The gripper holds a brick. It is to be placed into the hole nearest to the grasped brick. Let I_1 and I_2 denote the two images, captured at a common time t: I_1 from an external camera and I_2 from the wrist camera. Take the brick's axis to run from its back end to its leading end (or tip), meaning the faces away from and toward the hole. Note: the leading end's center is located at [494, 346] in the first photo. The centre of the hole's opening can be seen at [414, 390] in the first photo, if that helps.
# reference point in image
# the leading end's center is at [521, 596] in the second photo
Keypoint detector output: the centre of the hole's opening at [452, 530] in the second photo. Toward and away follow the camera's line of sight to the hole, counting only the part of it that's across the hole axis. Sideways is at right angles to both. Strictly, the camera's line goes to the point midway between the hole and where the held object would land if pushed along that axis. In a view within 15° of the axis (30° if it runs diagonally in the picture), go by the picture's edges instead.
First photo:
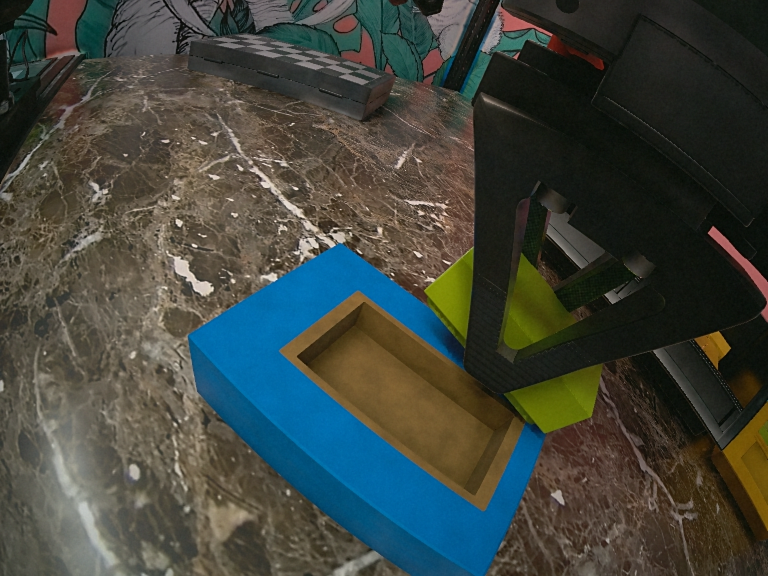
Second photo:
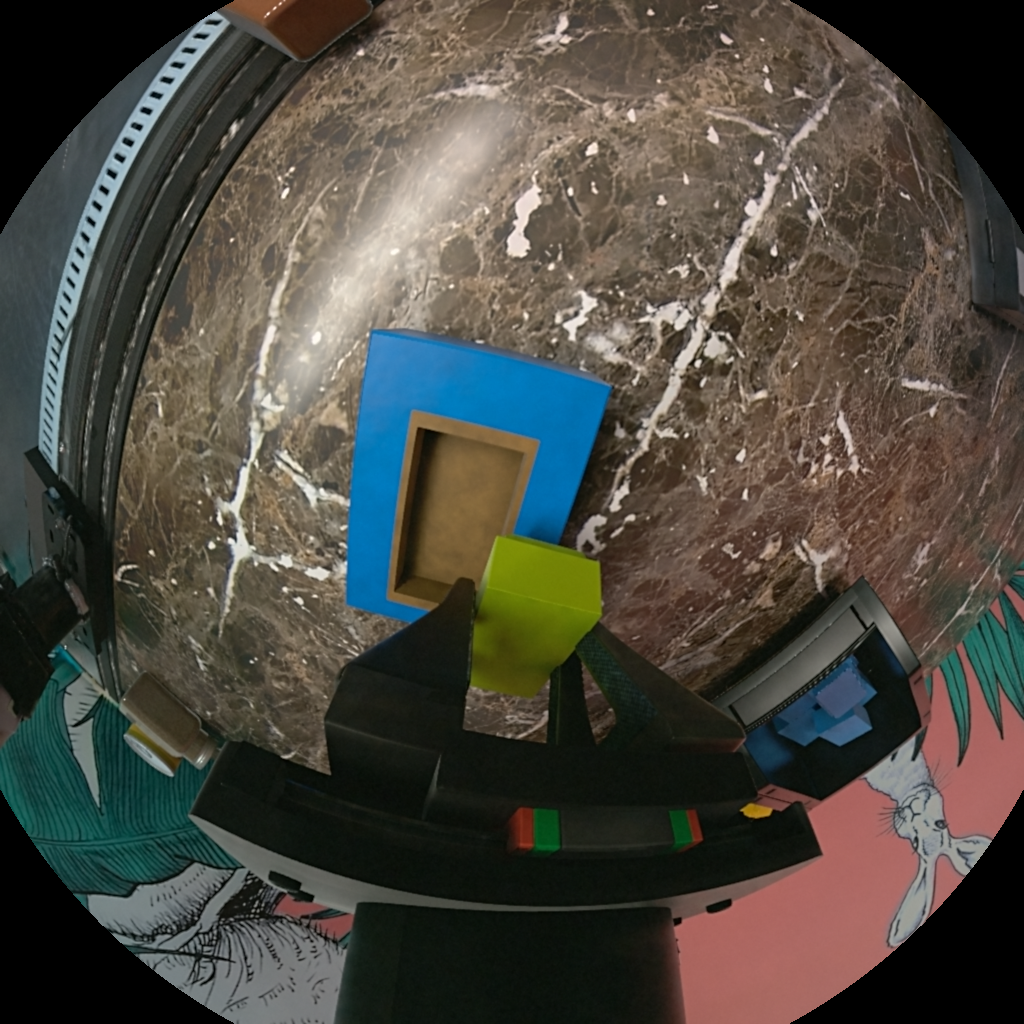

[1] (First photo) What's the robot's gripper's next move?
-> Swing the brick's back end 15.7° left, pivoting on its leading end. Shift the brick 11.4 mm left and 29.9 mm to the near side. Then push it straight in.
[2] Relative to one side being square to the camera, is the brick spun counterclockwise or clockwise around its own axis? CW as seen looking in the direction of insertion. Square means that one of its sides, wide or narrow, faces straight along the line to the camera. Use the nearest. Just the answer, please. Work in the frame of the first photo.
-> counterclockwise
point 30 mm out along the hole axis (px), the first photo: [456, 334]
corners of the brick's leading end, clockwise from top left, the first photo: [423, 301], [457, 268], [550, 381], [531, 428]
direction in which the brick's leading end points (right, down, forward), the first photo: [-0.50, 0.50, 0.71]
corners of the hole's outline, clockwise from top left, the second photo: [417, 426], [527, 453], [482, 613], [393, 592]
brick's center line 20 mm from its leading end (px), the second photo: [515, 646]
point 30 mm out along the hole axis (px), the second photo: [434, 580]
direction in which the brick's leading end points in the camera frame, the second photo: [0.11, -0.65, 0.75]
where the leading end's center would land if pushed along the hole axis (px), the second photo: [522, 579]
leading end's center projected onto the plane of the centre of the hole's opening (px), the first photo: [480, 362]
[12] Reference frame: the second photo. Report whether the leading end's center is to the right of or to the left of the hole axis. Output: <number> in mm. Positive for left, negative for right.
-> -27.8
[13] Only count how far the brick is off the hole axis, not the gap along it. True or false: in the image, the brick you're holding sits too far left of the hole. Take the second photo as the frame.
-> False
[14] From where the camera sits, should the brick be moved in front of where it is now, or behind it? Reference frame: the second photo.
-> in front
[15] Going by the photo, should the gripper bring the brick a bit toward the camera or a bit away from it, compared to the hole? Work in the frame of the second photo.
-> A bit toward the camera, 15.8 mm.
